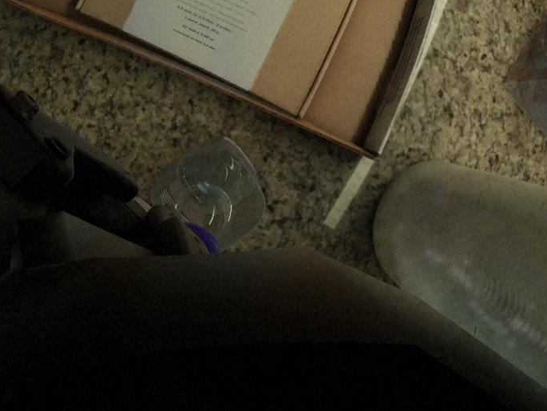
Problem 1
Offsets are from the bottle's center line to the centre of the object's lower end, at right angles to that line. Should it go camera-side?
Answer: Yes.
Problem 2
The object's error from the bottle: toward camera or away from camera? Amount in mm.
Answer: Away from camera, 3.6 mm.
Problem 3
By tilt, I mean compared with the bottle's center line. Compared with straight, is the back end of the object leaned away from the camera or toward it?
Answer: Away from the camera
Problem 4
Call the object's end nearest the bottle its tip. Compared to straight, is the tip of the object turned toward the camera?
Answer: Yes
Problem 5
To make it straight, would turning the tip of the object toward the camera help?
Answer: No
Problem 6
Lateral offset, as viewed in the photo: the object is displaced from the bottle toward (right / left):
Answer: Left
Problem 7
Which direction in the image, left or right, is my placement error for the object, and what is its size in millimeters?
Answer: Left, 0.8 mm
